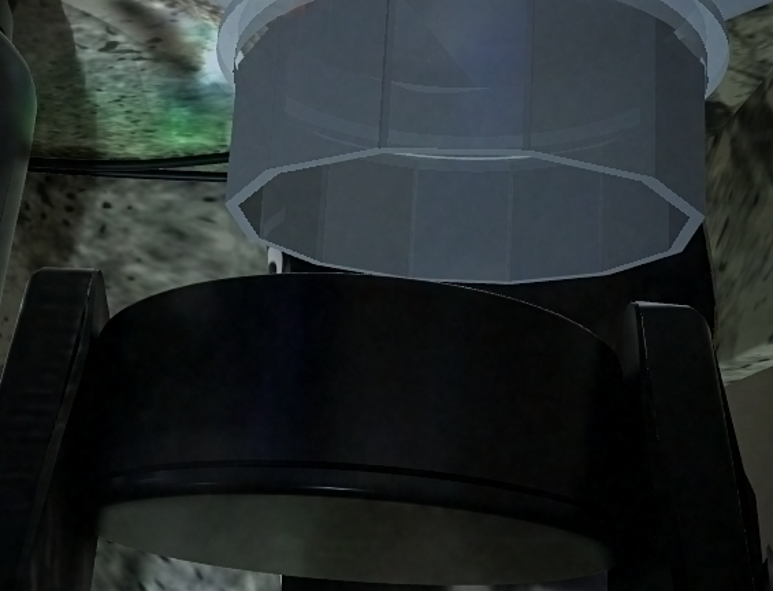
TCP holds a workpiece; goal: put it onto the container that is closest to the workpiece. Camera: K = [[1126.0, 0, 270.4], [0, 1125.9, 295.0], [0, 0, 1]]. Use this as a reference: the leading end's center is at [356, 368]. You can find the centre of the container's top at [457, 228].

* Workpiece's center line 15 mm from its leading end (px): [348, 508]
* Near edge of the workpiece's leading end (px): [348, 270]
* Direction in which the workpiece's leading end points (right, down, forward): [0.08, -0.93, 0.35]
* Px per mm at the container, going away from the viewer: 2.7
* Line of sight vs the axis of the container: 73°
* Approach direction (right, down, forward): [0.08, -0.97, 0.22]
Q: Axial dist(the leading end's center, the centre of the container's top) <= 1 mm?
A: No
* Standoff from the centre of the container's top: 15 mm
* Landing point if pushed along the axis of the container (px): [365, 230]
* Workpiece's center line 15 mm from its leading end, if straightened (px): [347, 510]
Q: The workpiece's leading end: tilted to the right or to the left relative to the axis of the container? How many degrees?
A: Left, 1°
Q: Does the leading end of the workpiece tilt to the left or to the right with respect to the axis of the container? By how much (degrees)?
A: Left, 1°
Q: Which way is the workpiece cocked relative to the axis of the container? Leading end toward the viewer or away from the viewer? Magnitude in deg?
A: Away, 8°
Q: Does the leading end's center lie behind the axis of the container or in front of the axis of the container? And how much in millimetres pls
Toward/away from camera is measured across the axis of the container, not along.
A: Behind, 3 mm
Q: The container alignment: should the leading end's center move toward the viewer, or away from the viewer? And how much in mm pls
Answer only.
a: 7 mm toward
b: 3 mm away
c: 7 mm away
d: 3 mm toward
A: d
